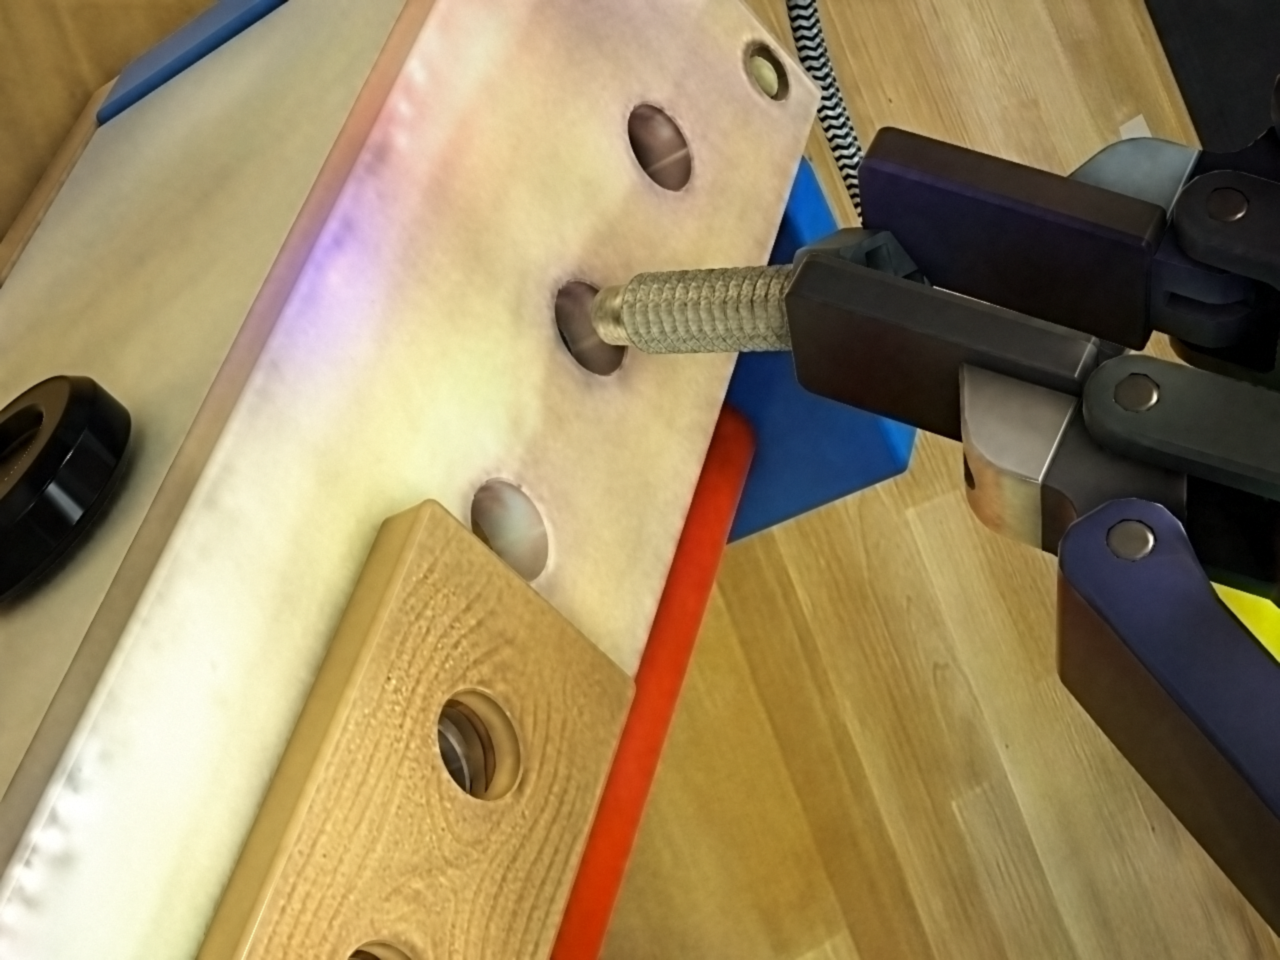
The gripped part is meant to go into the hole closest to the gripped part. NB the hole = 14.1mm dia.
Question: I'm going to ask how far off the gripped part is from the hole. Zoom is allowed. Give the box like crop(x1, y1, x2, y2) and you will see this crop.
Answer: crop(490, 100, 820, 430)
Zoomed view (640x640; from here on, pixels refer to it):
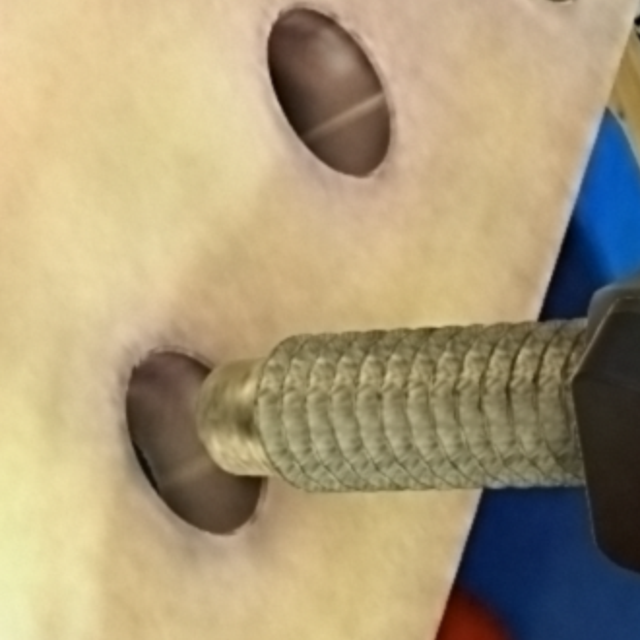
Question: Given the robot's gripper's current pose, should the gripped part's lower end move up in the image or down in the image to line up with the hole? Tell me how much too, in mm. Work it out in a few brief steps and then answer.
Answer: Leading end at [232, 417], hole at [197, 440]
Gap along the axis ≈ 4.2 mm
Pushed straight in, it lands at [190, 437]
Its miss has a component of 5.0 px up in the image
Scale that way ≈ 13.74 px/mm
Offset = 5.0 / 13.74 = 0.4 mm
Final answer: 0.4 mm down
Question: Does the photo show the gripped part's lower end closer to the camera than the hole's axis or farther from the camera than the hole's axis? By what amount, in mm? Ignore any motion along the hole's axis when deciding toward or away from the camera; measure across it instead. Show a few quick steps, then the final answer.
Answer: Leading end at [232, 417], hole at [197, 440]
Gap along the axis ≈ 4.2 mm
Pushed straight in, it lands at [190, 437]
Its miss has a component of 4.8 px closer to the camera
Scale that way ≈ 8.37 px/mm
Offset = 4.8 / 8.37 = 0.6 mm
Final answer: 0.6 mm closer
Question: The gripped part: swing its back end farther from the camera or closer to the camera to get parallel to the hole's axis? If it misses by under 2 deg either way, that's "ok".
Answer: farther
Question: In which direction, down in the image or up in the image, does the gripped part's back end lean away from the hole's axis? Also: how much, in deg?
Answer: 16 deg down
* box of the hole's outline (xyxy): [128, 349, 264, 531]
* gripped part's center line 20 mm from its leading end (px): [432, 407]
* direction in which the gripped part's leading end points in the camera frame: [-0.70, -0.01, 0.71]
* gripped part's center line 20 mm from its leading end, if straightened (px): [436, 315]
